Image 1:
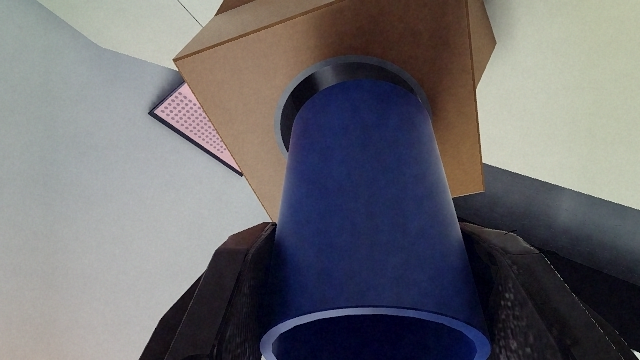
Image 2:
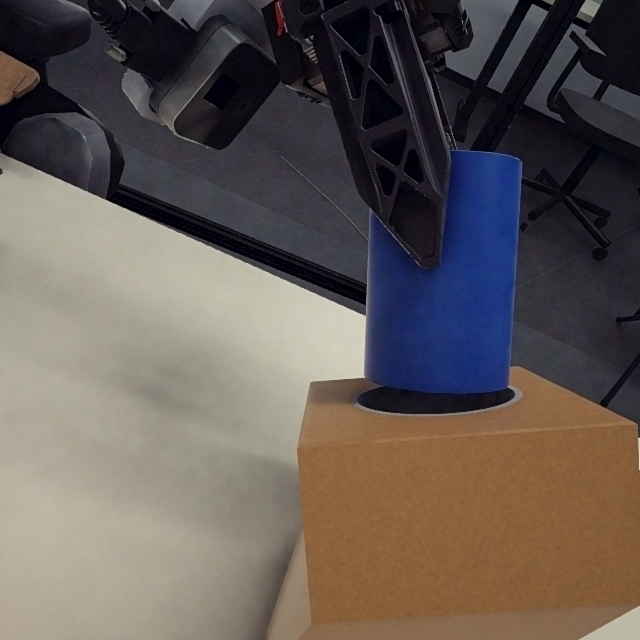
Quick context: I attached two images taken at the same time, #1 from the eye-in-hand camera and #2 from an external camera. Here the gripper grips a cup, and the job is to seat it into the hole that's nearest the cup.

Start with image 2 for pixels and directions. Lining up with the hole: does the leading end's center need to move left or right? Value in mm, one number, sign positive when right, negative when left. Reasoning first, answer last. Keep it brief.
Leading end at (434, 378), hole at (434, 395)
Gap along the axis ≈ 5.1 mm
Pushed straight in, it lands at (435, 393)
Its miss has a component of 1.6 px right
Scale that way ≈ 2.9 px/mm
Offset = 1.6 / 2.9 = 0.6 mm
Answer: -0.6

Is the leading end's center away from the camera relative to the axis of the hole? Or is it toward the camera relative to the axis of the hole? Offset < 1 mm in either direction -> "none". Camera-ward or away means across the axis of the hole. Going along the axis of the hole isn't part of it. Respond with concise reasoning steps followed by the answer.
Image 2: leading end at (434, 378), hole at (434, 395)
Image 1: leading end at (360, 140), hole at (351, 132)
Let g be the gap along the axis, d the offset away from image 2's camera, and s the offset to the right in image 2
s ≈ 0.6 mm
In image 2 it looks 5.7 mm out along the axis: 0.98 g + 0.21 d = 5.7
In image 1 it looks 3.2 mm across the axis (right is positive): 0.99 d + 0.12 s = 3.2
Solving: g = 5.1 mm, d = 3.2 mm
Answer: away

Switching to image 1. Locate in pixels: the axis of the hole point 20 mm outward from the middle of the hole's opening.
(351, 164)

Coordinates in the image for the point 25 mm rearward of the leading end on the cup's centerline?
(363, 191)

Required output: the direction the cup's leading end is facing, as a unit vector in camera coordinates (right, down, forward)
[0.04, -0.72, 0.69]

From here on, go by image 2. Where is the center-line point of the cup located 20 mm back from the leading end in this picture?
(437, 322)

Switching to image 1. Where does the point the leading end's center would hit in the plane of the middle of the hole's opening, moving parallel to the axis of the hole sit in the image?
(360, 132)

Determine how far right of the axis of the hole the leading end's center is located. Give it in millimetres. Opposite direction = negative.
3.2

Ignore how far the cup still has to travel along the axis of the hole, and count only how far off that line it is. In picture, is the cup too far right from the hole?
Yes

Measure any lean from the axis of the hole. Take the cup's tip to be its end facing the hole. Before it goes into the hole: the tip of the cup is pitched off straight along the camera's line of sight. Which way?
Toward the lens

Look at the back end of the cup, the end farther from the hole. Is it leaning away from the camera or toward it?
Away
